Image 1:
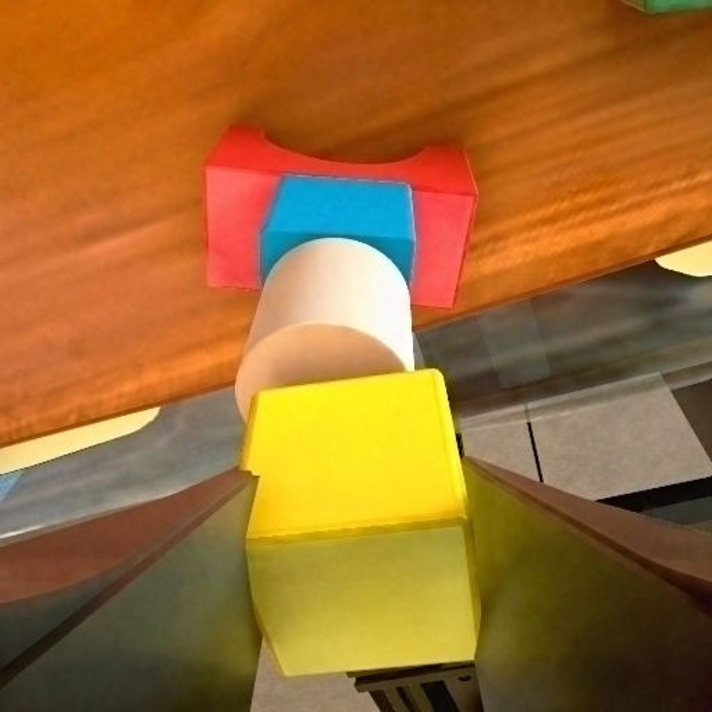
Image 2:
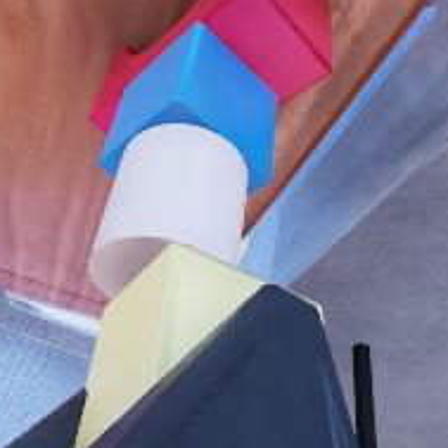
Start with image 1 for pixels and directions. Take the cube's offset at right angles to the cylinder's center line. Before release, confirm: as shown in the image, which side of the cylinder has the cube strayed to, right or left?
Right
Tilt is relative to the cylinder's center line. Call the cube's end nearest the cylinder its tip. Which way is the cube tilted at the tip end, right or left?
Left
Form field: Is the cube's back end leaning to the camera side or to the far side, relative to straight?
The back end leans 2° to the far side.
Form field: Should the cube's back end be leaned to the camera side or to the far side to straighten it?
The back end should be leaned 2° to the camera side.
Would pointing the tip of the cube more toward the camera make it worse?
Yes
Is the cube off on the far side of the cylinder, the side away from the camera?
Yes
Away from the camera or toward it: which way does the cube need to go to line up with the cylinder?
toward
